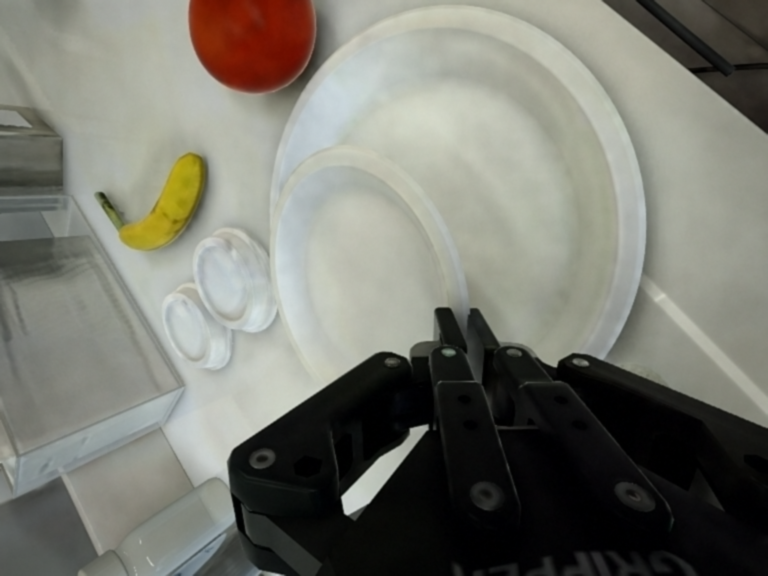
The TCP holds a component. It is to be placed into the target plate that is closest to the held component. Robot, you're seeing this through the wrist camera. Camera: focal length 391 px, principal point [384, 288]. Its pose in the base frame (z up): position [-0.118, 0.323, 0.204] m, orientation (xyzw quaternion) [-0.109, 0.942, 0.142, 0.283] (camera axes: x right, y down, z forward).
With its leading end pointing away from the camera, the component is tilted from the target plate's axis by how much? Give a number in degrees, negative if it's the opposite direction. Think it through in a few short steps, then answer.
If it were straight, the component would be seen about 40° from end-on
It's seen about 49° from end-on
Its rear end leans 49 - 40 = 9° further from the camera, so its leading end points nearer to the camera
=> -9
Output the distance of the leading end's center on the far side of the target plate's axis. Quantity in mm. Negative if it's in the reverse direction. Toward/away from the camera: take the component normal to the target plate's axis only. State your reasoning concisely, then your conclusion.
Leading end at [361, 290], target plate at [403, 243]
Gap along the axis ≈ 18.5 mm
Pushed straight in, it lands at [380, 283]
Its miss has a component of 32.3 px further from the camera
Scale that way ≈ 1.43 px/mm
Offset = 32.3 / 1.43 = 22.6 mm
=> +22.6
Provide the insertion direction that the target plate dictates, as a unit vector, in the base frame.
[0.00, 0.00, -1.00]
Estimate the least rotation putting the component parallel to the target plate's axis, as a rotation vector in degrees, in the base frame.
[4, -8, 0]
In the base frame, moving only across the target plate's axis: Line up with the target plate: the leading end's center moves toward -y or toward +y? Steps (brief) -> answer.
Move toward the bottom of the picture ≈ -18.5 mm, along [-0.47, 0.88, 0.00]
Move further from the camera ≈ -22.6 mm, along [0.88, 0.47, 0.00]
y: -18.5 × 0.88 + -22.6 × 0.47 = -26.9 mm
=> -y
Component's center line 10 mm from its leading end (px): [348, 294]
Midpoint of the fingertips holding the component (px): [454, 328]
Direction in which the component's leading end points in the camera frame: [0.68, -0.23, 0.70]
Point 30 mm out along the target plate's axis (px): [371, 250]
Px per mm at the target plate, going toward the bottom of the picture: 1.8
